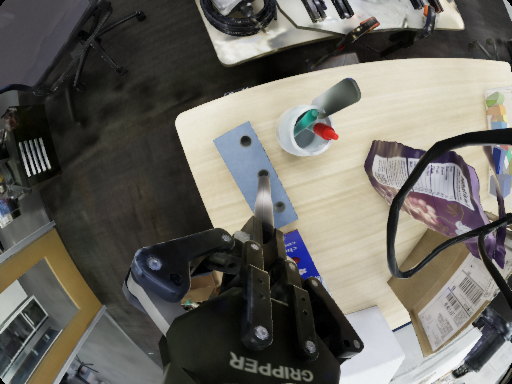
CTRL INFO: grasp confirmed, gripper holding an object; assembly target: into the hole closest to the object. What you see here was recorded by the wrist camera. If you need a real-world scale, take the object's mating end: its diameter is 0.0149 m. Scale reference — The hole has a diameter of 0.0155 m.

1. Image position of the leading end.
(263, 181)
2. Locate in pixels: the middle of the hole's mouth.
(263, 175)
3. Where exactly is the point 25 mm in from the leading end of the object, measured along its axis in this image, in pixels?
(263, 188)
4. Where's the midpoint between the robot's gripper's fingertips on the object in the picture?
(262, 231)
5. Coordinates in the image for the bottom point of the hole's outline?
(263, 180)
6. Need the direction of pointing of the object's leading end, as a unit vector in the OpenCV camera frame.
[0.04, -0.40, 0.92]
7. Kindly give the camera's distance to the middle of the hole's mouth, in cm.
30.1 cm
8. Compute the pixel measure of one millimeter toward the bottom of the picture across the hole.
0.7
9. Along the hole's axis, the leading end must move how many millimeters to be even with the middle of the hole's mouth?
Can't tell exactly from nearly end-on: roughly 28 to 59 mm. A side view would help.
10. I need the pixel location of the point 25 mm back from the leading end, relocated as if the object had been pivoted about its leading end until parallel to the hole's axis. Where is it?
(264, 186)
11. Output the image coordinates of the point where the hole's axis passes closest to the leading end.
(264, 181)
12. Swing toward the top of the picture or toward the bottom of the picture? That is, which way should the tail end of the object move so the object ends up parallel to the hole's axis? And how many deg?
7 deg up
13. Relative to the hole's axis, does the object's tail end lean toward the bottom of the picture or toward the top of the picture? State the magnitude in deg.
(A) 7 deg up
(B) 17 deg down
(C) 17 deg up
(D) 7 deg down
D
